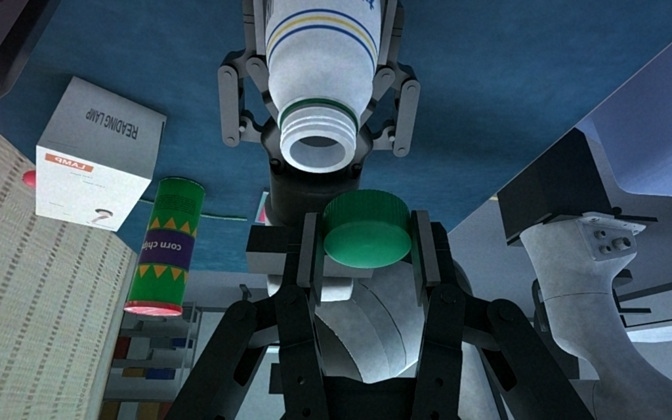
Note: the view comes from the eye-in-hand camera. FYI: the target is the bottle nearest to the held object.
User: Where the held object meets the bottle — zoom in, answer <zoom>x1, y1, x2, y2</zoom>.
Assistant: <zoom>210, 110, 440, 340</zoom>
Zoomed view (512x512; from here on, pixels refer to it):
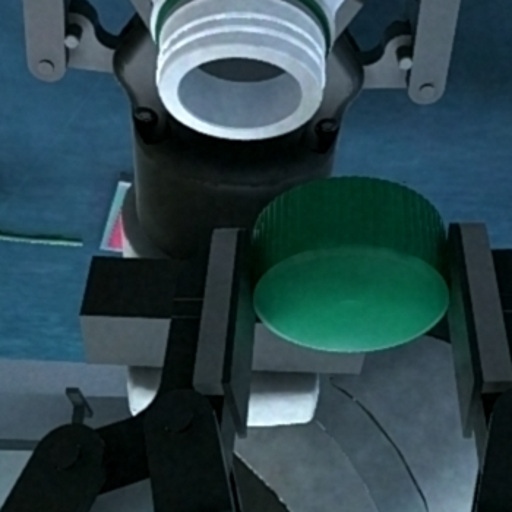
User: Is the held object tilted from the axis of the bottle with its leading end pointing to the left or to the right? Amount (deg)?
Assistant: Right, 1 degree
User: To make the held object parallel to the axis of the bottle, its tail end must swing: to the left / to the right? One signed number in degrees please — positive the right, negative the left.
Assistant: 1
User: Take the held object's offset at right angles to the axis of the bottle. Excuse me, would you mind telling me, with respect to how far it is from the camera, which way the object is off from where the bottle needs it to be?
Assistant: Too far from the camera
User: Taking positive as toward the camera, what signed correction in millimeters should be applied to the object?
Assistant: +20.5 mm
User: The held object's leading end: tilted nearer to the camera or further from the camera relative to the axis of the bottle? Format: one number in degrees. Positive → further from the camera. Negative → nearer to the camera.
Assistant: 13
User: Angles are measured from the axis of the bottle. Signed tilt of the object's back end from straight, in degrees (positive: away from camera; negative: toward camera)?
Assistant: -13°
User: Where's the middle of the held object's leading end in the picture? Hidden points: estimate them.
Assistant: [348, 239]
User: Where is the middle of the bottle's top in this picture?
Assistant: [240, 96]
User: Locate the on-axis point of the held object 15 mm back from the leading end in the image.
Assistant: [350, 297]
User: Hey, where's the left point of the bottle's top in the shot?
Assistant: [158, 96]
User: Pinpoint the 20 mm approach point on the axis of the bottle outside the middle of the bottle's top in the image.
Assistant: [236, 180]
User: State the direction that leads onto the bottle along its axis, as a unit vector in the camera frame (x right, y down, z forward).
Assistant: [0.02, -0.90, 0.44]
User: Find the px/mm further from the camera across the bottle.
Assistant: 2.8
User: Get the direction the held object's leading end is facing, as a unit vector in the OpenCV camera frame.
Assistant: [0.03, -0.78, 0.63]
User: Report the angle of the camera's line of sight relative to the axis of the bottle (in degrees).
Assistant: 55 degrees
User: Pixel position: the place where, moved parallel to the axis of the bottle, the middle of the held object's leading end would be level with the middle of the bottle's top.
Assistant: [346, 148]
